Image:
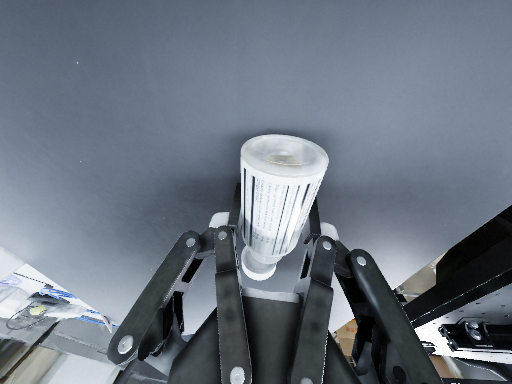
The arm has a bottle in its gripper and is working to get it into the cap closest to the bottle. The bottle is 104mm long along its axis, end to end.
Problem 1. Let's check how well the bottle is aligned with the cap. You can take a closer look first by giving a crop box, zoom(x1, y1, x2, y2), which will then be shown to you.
zoom(140, 100, 370, 330)
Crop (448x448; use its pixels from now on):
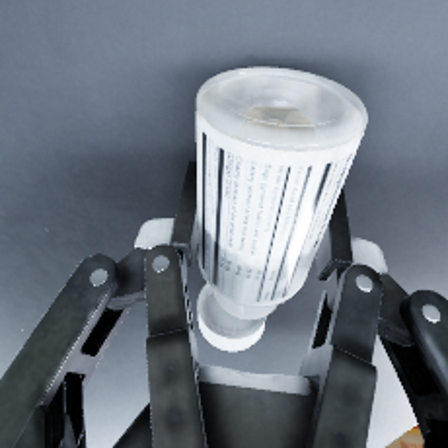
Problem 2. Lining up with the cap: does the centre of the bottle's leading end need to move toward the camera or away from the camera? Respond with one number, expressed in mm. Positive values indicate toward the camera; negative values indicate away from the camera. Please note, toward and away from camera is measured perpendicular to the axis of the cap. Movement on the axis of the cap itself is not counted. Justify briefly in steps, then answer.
Leading end at [247, 286], cap at [232, 303]
Gap along the axis ≈ 22.2 mm
Pushed straight in, it lands at [243, 309]
Its miss has a component of 4.5 px toward the camera
Scale that way ≈ 1.63 px/mm
Offset = 4.5 / 1.63 = 2.8 mm
Answer: -2.8
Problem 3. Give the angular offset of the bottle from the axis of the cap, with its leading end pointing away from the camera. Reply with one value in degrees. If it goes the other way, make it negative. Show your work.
Leading end at [247, 286]
50 mm back along its center line: [258, 219]
If it were straight, that would be at [258, 214]
The difference has a component of 5.4 px toward the camera
At about 1.62 px/mm, that's 5.4 / 1.62 = 3.3 mm
Its back end leans asin(3.3 / 50) = 4° that way, so its leading end points away from the camera
Answer: 4
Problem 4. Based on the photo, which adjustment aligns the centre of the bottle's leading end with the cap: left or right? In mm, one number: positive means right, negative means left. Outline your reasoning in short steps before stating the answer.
Leading end at [247, 286], cap at [232, 303]
Gap along the axis ≈ 22.2 mm
Pushed straight in, it lands at [243, 309]
Its miss has a component of 11.1 px right
Scale that way ≈ 1.78 px/mm
Offset = 11.1 / 1.78 = 6.2 mm
Answer: -6.2
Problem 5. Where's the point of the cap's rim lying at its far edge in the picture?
[236, 277]
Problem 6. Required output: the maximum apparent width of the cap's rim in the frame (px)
62 px
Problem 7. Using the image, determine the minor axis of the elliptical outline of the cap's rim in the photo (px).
56 px
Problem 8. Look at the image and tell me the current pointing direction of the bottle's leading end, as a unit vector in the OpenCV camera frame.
[-0.05, 0.77, 0.63]
